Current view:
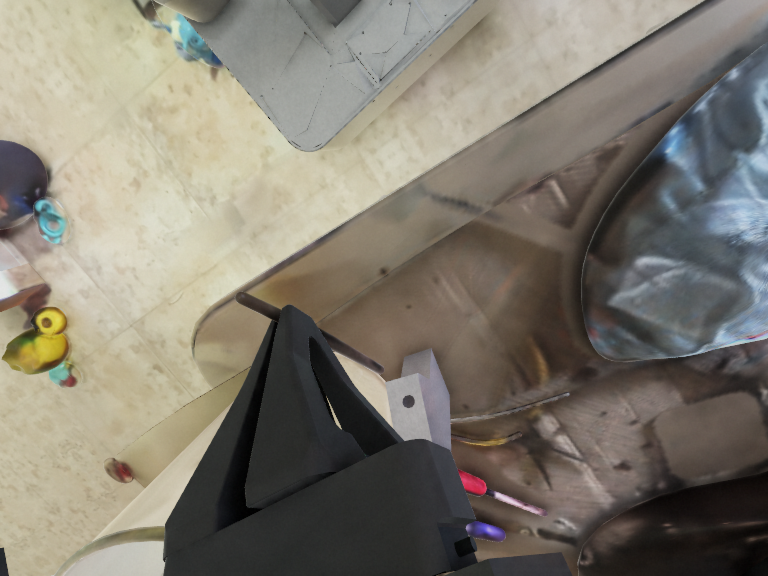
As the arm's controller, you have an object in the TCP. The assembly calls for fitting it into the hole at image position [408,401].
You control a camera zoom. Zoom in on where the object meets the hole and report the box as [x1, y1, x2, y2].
[330, 330, 430, 430]
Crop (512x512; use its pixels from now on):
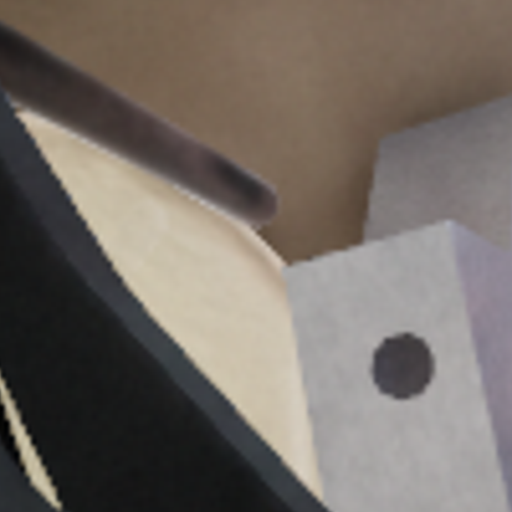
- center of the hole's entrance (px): (402, 366)
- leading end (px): (266, 209)
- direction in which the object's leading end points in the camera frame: [0.47, 0.41, 0.78]
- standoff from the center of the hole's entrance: 16.1 mm
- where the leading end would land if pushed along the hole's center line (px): (326, 237)
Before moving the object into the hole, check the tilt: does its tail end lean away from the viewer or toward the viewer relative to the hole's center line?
away
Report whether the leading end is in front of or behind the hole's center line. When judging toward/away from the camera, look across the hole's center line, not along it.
behind
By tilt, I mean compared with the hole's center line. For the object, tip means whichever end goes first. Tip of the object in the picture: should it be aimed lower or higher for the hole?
higher
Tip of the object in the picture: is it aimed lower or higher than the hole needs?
lower
